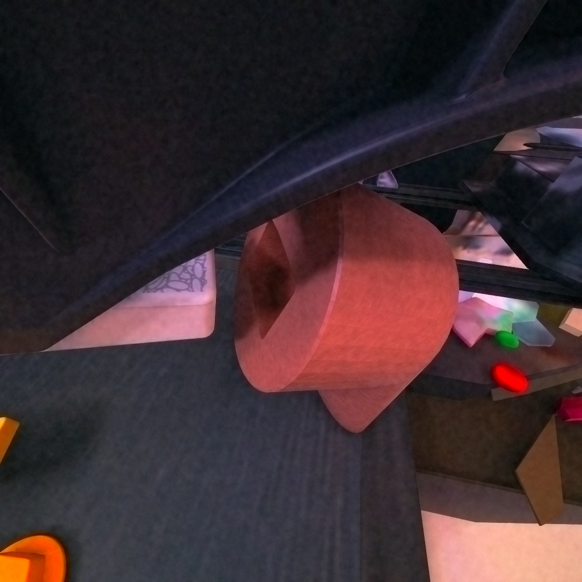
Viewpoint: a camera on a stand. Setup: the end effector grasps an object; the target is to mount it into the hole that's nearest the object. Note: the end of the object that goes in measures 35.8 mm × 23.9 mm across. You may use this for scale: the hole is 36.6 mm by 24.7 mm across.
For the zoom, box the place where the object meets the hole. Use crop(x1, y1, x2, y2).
crop(170, 200, 370, 400)
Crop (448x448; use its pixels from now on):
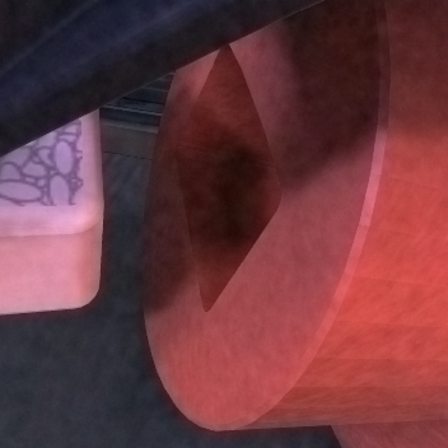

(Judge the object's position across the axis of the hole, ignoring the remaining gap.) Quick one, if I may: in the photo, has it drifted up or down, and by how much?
Down, 1.5 mm

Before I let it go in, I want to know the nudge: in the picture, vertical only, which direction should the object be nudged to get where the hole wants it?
Up

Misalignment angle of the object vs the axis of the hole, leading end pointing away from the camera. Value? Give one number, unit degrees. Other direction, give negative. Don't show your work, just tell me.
-7.3

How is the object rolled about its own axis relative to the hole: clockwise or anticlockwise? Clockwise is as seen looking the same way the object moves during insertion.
clockwise

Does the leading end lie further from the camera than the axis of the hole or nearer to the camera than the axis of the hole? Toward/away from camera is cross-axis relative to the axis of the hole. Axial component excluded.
further

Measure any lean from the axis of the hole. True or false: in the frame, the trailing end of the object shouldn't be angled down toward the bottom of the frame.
True

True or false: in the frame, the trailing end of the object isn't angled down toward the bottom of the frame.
False
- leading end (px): (97, 151)
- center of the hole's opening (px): (217, 165)
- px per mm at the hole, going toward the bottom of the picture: 6.8
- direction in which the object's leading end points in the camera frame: [0.94, -0.03, 0.35]
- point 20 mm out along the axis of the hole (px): (76, 135)
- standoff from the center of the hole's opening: 16.9 mm
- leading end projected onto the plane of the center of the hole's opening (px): (213, 175)
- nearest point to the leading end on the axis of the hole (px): (101, 140)
